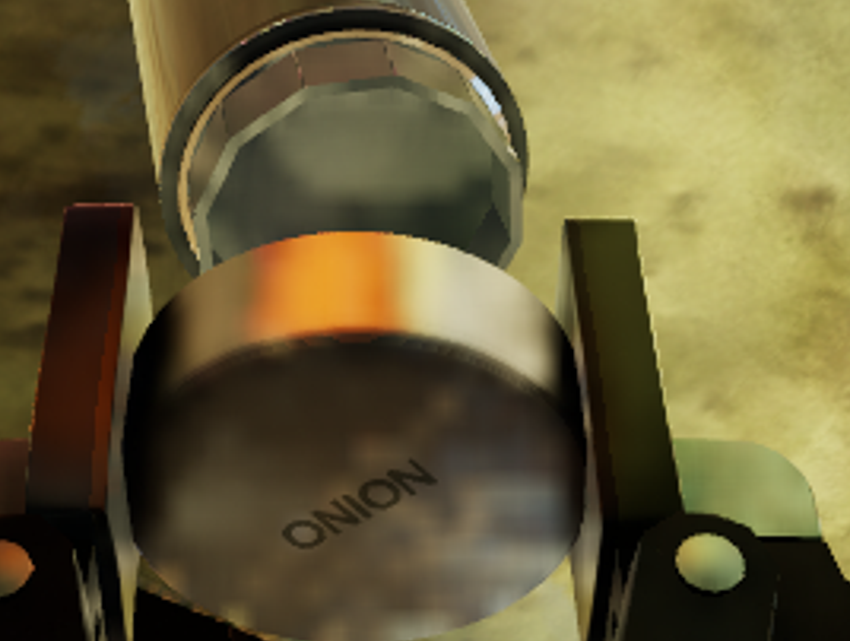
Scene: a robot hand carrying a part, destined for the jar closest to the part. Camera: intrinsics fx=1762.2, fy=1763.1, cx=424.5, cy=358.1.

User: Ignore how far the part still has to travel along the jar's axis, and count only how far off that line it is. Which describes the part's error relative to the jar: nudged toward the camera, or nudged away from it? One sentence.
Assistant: It's nudged toward the camera.
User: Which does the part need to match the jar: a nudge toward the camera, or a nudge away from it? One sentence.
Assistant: It needs a nudge away from the camera.
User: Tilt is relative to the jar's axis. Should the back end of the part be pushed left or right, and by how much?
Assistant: Right, 11°
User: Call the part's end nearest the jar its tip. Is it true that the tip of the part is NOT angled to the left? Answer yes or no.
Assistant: yes
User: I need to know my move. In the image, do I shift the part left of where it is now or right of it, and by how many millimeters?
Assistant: Right of it, 6 mm
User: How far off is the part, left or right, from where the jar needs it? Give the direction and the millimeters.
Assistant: 6 mm left
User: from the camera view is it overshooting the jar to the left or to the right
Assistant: to the left
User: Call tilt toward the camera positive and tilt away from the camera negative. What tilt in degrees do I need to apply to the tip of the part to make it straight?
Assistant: -6°
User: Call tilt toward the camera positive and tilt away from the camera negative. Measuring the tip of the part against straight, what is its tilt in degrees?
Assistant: +6°
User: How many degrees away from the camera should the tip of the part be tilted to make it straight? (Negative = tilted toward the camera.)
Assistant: 6°
